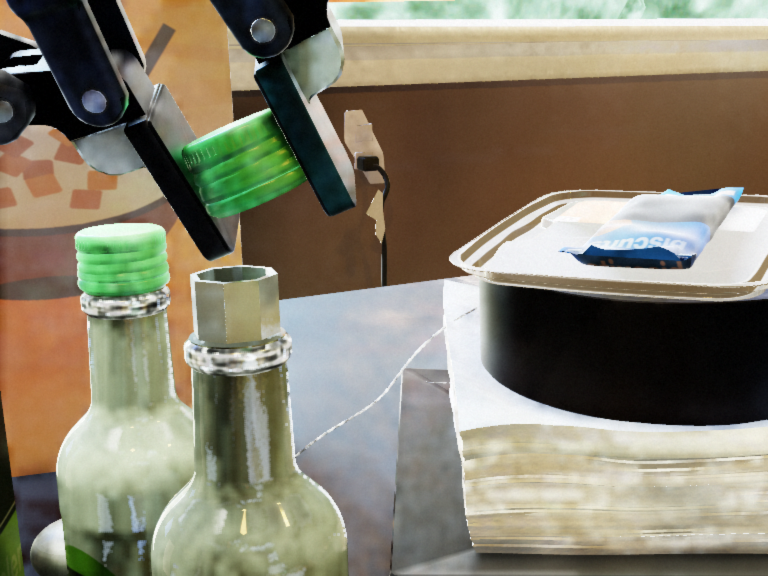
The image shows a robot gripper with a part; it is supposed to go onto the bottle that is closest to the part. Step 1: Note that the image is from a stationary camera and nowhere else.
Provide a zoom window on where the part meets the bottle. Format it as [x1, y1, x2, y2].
[180, 70, 440, 330]
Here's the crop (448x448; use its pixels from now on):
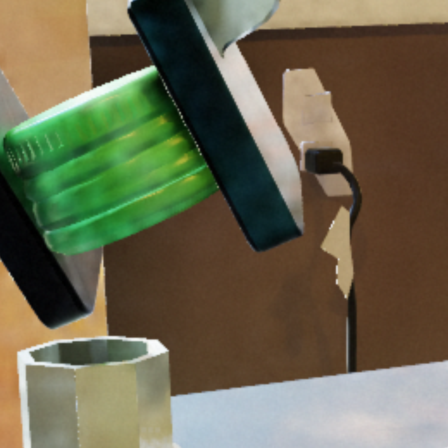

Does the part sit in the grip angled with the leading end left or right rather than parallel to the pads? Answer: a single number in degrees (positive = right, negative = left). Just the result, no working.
0

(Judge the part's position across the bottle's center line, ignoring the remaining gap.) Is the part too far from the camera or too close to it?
Too close to the camera, by 6 mm.

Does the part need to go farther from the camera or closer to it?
Farther from the camera, by 6 mm.

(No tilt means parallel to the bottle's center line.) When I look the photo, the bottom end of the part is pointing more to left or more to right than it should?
right

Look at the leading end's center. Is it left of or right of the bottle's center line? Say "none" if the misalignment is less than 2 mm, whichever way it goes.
right
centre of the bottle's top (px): (92, 351)
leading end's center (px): (145, 218)
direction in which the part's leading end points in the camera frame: [0.39, 0.89, 0.23]
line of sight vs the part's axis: 84°
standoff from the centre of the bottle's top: 18 mm
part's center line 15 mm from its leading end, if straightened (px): (138, 102)
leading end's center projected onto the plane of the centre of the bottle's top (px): (152, 358)
